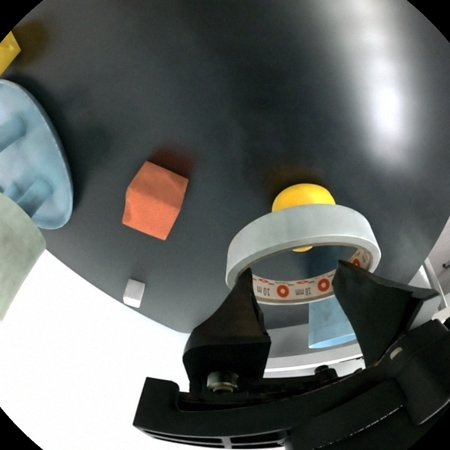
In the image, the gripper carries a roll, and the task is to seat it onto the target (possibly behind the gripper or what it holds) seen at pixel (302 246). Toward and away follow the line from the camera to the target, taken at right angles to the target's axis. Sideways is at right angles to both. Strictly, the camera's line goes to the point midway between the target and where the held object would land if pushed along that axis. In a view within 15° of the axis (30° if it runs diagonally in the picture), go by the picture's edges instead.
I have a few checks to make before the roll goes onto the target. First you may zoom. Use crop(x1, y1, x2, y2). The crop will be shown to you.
crop(200, 140, 390, 330)
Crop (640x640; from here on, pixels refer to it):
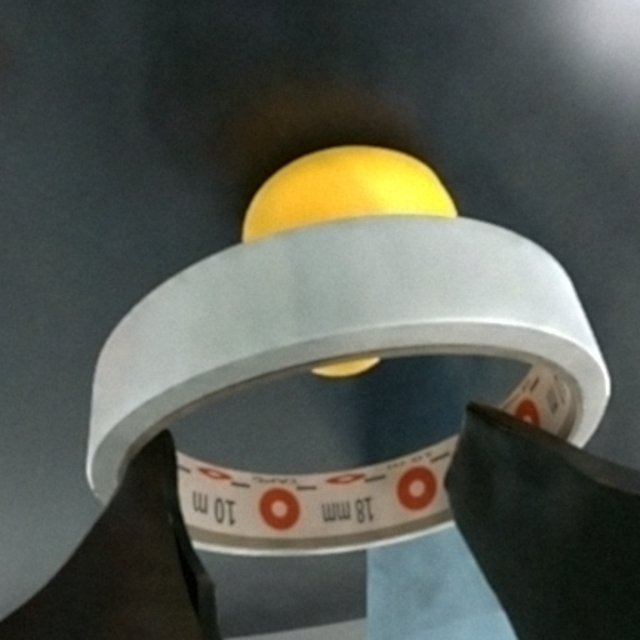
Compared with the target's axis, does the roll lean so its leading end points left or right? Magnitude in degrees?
3° right
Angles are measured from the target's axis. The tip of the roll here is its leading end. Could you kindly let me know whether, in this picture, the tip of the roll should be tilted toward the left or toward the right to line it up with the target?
The tip should be tilted toward the left.
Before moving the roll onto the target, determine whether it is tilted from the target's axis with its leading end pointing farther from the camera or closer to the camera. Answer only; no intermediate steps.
closer
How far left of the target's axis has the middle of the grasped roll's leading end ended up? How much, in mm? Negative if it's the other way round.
2.2
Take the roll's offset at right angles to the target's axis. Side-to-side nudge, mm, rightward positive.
2.2 mm
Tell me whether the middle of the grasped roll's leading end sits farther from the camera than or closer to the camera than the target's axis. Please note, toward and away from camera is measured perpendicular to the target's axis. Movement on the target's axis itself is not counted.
closer
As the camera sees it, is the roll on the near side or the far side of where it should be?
the near side
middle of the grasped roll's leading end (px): (341, 387)
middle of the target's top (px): (346, 358)
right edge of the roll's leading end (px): (573, 333)
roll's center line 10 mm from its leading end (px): (349, 437)
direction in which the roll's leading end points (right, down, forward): [0.07, -0.77, 0.63]
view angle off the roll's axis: 60°
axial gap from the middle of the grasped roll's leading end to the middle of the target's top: 7.7 mm
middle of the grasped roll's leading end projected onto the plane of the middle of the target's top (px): (334, 354)
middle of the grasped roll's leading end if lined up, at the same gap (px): (354, 392)
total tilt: 4°
